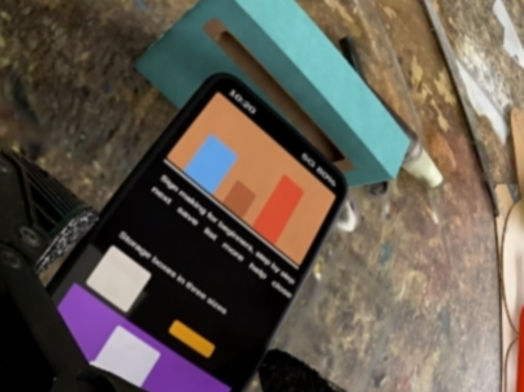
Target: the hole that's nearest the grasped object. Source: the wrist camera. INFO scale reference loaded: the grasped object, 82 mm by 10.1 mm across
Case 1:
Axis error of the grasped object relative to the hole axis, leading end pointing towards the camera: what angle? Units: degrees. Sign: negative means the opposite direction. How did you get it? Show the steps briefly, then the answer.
If it were straight, the grasped object would be seen about 54° from end-on
It's seen about 54° from end-on
Its tail end leans 54 - 54 = 0°
Final answer: 0
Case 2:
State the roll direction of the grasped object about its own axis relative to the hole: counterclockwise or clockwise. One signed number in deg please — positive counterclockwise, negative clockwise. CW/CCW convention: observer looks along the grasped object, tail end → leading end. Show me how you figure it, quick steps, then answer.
Across its leading end, its midline runs from (226, 73) to (342, 178)
Matched to the hole, that would run from (232, 69) to (335, 180)
So it's rolled about 8° counterclockwise
Final answer: 8
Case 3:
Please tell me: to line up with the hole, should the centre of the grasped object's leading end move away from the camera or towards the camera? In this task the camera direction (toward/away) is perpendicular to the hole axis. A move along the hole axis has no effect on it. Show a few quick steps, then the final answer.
Leading end at (287, 127), hole at (283, 100)
Gap along the axis ≈ 10.4 mm
Pushed straight in, it lands at (297, 111)
Its miss has a component of 2.2 px away from the camera
Scale that way ≈ 1.36 px/mm
Offset = 2.2 / 1.36 = 1.6 mm
Final answer: Towards
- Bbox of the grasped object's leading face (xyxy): [223, 71, 346, 179]
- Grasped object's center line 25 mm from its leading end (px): (260, 168)
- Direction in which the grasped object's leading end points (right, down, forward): [0.48, -0.76, 0.44]
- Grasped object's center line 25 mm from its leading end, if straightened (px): (261, 169)
